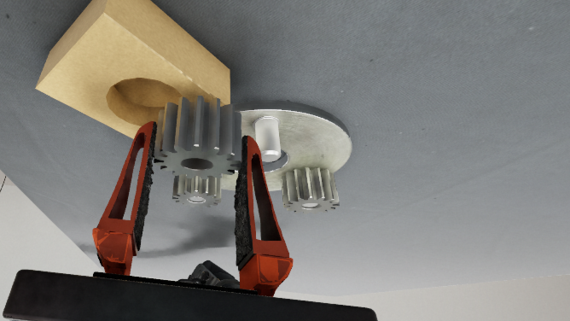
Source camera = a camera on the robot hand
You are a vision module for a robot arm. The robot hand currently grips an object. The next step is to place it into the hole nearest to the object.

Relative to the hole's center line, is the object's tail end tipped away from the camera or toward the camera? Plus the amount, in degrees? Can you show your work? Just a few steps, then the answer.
Leading end at (199,118)
20 mm back along its center line: (197,154)
If it were straight, that would be at (197,153)
The difference has a component of 1.5 px away from the camera
At about 1.0 px/mm, that's 1.5 / 1.0 = 1.5 mm
Its tail end leans asin(1.5 / 20) = 4° that way, so its leading end points toward the camera
So: away, 4°
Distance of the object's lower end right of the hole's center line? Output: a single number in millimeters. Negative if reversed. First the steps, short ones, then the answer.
Leading end at (199,118), hole at (146,105)
Gap along the axis ≈ 7.0 mm
Pushed straight in, it lands at (200,107)
Its miss has a component of 53.5 px right
Scale that way ≈ 1.89 px/mm
Offset = 53.5 / 1.89 = 28.3 mm
So: 28.3
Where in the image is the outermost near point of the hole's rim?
(145,77)
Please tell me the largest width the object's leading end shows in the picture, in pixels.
83 px
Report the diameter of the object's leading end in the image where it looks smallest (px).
42 px
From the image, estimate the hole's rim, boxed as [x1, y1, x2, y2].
[106, 78, 186, 127]
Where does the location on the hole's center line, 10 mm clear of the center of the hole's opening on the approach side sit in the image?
(144,121)
